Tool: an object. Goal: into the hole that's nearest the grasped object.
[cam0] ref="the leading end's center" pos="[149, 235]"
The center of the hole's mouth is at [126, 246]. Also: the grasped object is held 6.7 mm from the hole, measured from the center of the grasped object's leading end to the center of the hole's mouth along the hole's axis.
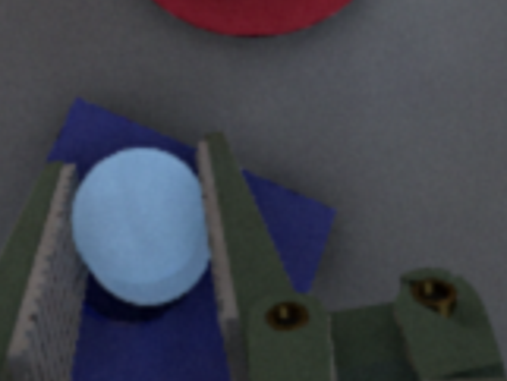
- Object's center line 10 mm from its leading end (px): [143, 223]
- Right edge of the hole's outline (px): [200, 246]
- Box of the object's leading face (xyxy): [86, 172, 213, 305]
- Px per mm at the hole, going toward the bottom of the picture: 4.2
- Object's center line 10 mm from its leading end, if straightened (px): [145, 234]
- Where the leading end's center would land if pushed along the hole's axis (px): [152, 235]

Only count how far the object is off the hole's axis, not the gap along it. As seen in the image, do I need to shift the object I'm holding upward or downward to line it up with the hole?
downward

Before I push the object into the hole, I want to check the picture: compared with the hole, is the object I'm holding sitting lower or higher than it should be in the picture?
higher

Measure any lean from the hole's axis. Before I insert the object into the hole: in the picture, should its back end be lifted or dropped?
Dropped

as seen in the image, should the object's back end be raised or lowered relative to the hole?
it should be lowered.

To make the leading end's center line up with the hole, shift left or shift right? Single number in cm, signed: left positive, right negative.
+0.64
